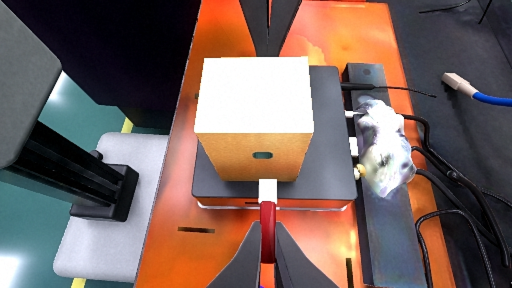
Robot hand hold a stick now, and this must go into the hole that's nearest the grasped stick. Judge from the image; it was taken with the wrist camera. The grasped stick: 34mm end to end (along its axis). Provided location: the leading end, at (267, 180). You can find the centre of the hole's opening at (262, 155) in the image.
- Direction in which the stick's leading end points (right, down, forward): [0.02, -0.93, 0.37]
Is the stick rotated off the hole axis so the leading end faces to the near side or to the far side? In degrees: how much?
Near side, 4°
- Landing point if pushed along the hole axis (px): (267, 155)
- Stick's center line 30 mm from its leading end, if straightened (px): (267, 252)
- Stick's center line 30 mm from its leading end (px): (267, 252)
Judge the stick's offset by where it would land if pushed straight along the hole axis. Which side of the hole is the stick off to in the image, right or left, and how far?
Right, 2.4 mm
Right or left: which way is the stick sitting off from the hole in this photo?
right
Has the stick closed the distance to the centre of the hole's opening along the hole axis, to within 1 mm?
No
